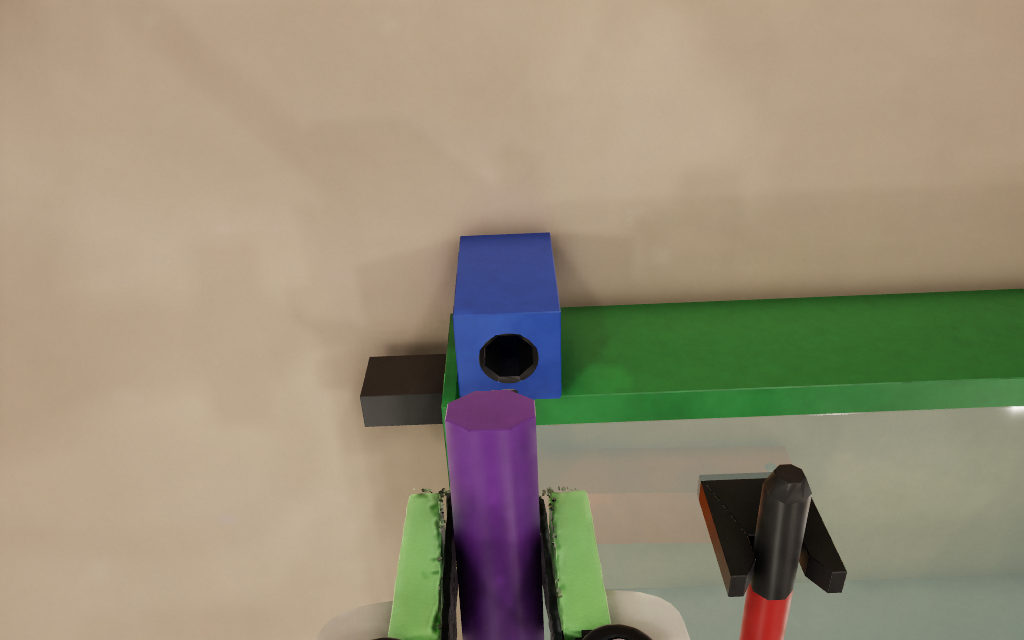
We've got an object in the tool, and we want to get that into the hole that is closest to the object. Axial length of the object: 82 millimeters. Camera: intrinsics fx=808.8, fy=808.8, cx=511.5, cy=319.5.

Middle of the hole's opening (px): (508, 358)
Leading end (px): (503, 399)
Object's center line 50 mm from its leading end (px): (501, 503)
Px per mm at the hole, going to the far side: 3.1
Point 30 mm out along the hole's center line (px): (510, 429)
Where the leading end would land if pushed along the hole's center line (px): (503, 389)
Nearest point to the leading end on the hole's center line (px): (509, 368)

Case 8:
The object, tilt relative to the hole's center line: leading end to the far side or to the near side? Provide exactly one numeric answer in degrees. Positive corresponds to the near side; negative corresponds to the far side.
-11

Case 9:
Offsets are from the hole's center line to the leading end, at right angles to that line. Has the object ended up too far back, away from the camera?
Yes

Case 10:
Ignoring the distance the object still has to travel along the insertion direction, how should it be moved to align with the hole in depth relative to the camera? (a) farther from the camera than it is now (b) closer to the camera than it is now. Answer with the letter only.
b

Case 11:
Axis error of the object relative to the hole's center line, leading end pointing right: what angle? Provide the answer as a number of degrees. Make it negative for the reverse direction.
1
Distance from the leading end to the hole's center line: 10.2 mm
